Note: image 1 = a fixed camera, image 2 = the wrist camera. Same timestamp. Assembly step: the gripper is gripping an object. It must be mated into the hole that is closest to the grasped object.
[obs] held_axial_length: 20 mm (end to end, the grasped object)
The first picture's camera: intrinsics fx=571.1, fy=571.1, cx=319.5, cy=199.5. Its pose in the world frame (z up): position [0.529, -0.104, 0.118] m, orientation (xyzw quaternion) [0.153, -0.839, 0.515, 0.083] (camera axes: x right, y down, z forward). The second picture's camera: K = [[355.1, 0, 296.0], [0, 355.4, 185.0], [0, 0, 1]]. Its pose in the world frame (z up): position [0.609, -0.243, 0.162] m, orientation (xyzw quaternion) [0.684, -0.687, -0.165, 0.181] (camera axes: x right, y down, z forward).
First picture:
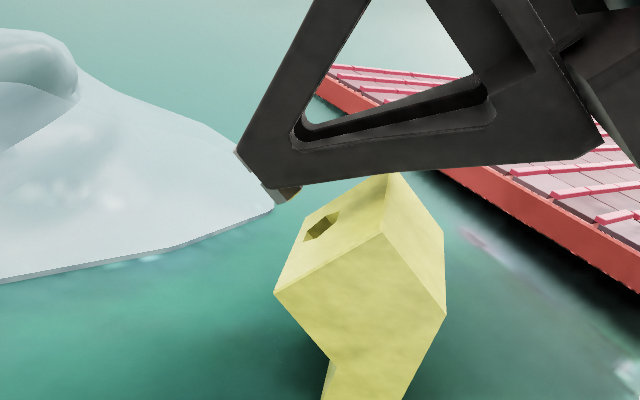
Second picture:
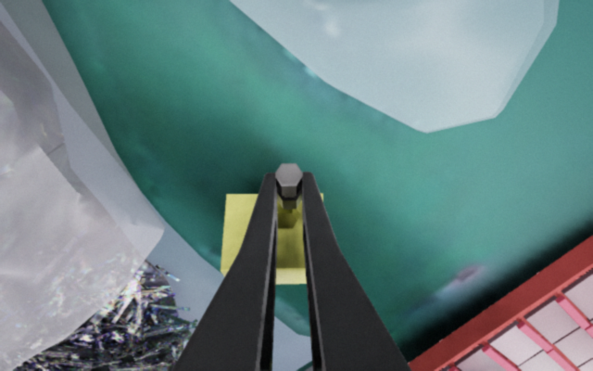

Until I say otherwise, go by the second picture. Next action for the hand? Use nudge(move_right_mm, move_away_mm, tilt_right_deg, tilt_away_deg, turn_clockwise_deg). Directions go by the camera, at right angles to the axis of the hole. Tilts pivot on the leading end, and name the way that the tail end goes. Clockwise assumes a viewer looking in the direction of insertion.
nudge(-2.2, -1.7, 1, -1, 0)
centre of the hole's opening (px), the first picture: (321, 226)
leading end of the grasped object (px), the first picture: (292, 194)
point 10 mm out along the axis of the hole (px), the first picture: (298, 198)
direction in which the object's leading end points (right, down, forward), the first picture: [0.61, 0.75, 0.25]
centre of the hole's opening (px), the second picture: (284, 215)
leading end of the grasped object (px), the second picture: (289, 199)
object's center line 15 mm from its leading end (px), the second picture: (289, 180)
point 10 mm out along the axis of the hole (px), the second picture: (284, 205)
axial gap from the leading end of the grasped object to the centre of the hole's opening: 11.4 mm
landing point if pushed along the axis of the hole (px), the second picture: (289, 211)
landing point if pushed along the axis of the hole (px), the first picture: (317, 225)
